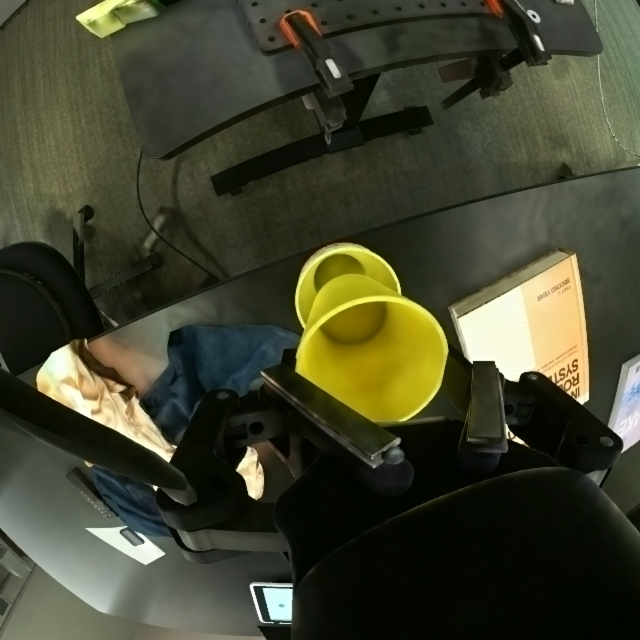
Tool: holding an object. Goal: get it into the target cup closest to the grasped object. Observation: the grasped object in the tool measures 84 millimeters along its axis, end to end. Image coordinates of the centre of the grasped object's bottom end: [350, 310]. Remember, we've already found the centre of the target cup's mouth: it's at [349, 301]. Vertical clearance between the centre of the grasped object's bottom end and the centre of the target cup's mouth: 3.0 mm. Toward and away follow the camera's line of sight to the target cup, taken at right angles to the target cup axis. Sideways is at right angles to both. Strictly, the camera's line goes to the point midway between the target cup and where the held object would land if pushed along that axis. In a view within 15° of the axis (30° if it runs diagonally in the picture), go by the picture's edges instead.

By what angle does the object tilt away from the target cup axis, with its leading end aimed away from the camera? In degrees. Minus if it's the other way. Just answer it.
-5
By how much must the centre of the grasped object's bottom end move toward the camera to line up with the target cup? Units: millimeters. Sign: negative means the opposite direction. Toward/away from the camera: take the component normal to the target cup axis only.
6.0
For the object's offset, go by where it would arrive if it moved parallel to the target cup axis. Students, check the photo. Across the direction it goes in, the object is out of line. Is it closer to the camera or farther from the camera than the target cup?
Farther
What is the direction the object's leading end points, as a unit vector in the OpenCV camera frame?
[-0.05, -0.39, 0.92]
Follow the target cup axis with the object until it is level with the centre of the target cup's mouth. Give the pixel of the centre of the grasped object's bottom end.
[350, 309]
